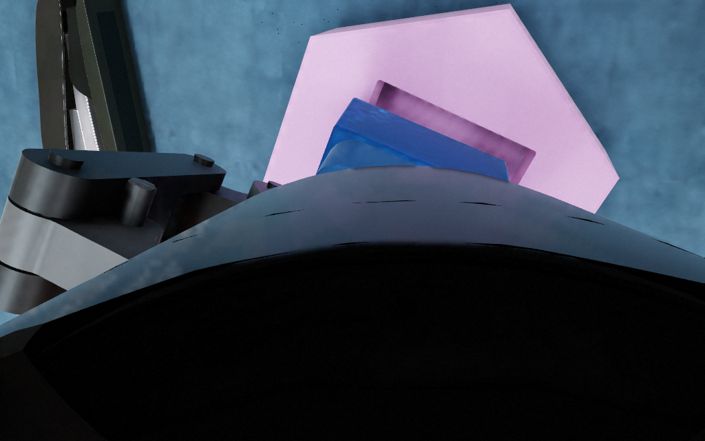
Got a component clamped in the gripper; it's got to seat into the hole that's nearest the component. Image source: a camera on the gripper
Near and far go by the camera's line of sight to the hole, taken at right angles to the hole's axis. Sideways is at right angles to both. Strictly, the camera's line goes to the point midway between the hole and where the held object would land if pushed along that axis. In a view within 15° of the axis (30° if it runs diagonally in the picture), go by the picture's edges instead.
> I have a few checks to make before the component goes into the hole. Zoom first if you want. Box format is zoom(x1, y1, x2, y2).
zoom(230, 0, 650, 420)
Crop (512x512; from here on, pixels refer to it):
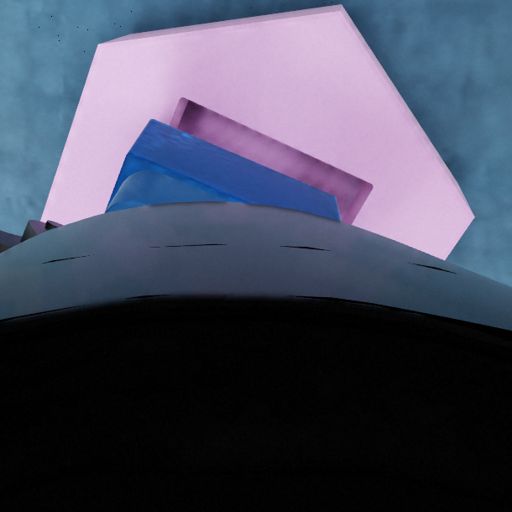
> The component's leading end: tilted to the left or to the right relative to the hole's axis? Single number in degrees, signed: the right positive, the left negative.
-6
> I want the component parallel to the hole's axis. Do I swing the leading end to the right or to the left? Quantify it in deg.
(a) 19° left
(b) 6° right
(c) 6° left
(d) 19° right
b
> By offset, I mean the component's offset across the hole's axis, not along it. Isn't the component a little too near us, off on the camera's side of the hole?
No
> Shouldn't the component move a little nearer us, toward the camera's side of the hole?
Yes
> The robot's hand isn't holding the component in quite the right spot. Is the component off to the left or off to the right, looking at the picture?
It's off to the left.
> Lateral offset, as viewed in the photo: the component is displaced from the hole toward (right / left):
Left
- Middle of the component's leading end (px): (204, 241)
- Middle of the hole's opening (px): (232, 229)
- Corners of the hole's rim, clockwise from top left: (180, 96), (374, 185), (279, 346), (112, 266)
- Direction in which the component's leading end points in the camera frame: [0.17, -0.45, 0.88]
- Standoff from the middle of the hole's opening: 12.4 mm
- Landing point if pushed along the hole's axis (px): (211, 228)
